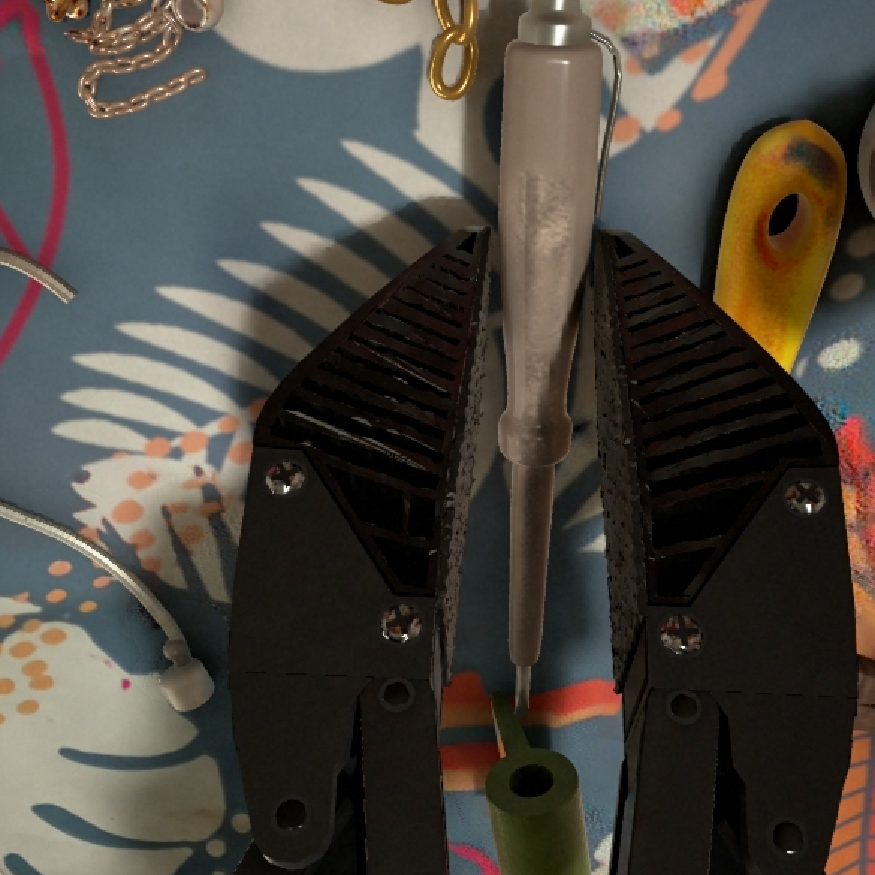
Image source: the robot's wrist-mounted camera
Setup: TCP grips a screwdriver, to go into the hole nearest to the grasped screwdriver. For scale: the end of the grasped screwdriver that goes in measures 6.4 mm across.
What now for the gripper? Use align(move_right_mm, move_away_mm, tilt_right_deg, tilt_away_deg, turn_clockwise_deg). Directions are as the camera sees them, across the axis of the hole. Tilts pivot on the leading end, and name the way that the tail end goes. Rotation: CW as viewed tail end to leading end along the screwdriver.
align(-0.1, -1.7, -9, 3, 0)
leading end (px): (521, 716)
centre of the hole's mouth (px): (531, 780)
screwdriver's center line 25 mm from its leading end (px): (526, 616)
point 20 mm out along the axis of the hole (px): (518, 704)
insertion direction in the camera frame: [0.15, 0.88, 0.45]
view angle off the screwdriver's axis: 48°
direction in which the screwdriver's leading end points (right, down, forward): [-0.01, 0.87, 0.49]
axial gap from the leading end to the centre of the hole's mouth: 15 mm
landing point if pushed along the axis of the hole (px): (530, 774)
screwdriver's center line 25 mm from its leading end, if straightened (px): (504, 614)
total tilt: 9°
